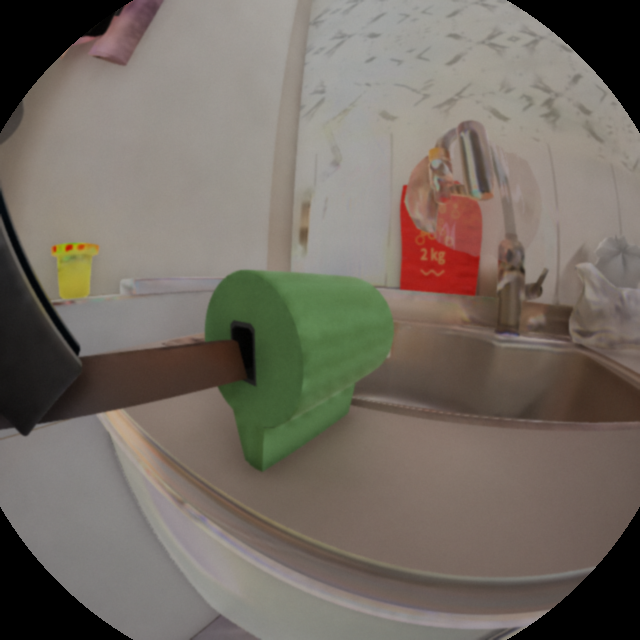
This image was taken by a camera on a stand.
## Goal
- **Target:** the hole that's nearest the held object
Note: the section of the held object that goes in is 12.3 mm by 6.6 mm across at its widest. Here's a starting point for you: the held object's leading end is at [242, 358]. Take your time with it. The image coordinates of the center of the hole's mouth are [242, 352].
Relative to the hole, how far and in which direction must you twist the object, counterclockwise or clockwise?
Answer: Twist it 25° clockwise.
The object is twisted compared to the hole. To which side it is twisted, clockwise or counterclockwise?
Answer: Counterclockwise
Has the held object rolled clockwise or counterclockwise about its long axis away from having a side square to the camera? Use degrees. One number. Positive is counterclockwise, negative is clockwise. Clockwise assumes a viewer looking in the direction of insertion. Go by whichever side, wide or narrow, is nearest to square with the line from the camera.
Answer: 5
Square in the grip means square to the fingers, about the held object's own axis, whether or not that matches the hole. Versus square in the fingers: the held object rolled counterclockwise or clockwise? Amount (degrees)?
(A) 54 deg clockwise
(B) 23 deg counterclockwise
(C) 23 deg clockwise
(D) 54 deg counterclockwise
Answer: B
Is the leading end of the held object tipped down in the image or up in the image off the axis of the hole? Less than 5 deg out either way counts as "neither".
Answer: neither
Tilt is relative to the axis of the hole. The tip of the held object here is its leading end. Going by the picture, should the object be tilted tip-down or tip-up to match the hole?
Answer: tip-up
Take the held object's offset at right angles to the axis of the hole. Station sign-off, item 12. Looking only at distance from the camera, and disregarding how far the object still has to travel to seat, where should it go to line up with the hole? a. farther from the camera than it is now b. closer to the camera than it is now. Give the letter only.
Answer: a
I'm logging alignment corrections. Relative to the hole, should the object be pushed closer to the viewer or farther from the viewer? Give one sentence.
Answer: It should be pushed farther from the viewer.
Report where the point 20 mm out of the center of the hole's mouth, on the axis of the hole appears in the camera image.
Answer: [186, 365]
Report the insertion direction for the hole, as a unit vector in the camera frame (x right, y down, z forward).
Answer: [0.59, -0.10, 0.80]
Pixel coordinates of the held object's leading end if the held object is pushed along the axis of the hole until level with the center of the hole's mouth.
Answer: [250, 356]
